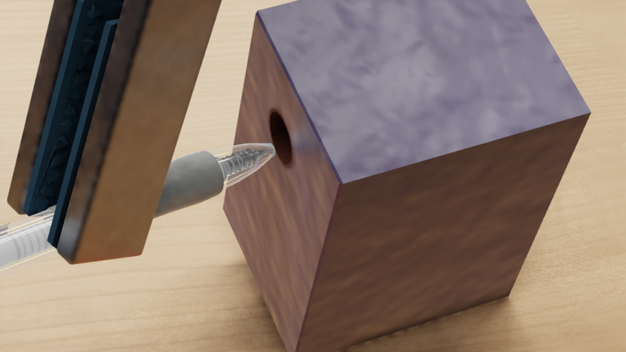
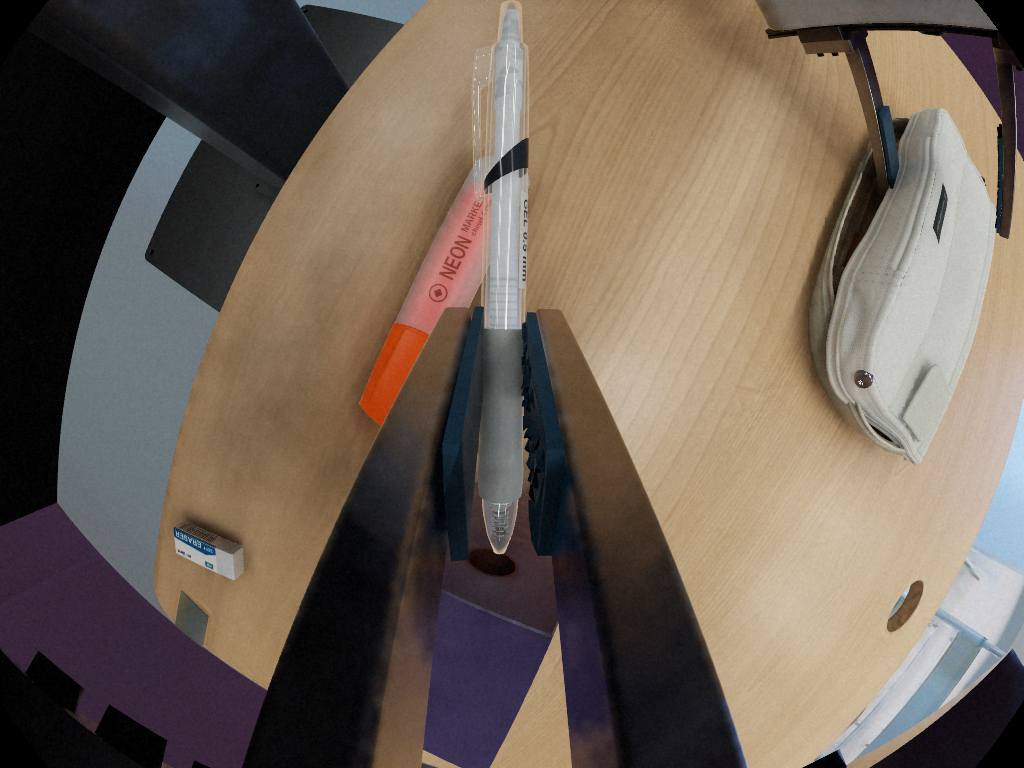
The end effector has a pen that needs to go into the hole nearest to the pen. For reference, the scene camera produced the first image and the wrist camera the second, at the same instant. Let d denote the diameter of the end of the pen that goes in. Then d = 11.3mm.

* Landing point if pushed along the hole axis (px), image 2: (497, 556)
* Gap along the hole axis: 2 mm
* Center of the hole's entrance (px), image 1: (280, 138)
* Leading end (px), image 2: (499, 550)
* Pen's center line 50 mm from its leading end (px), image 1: (91, 218)
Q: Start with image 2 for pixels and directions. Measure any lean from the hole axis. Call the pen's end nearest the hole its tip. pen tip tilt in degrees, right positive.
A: 13
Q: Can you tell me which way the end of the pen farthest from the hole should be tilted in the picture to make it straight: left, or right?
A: Right
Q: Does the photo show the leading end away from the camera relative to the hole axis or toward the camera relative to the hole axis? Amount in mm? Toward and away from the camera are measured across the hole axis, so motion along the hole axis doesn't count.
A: Away, 4 mm
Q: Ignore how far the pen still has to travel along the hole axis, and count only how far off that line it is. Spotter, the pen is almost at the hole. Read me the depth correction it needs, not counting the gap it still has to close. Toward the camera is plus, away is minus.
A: +4 mm
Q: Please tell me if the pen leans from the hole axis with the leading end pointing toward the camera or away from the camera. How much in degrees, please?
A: Away, 8°
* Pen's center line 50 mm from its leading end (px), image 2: (501, 366)
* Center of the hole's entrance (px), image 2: (491, 562)
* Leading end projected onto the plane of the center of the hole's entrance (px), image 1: (278, 147)
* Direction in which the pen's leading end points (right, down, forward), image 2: [-0.02, 0.98, 0.20]
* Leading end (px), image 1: (271, 149)
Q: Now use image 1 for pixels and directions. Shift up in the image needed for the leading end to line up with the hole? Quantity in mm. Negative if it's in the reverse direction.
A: 2
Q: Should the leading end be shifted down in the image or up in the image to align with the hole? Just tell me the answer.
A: Up
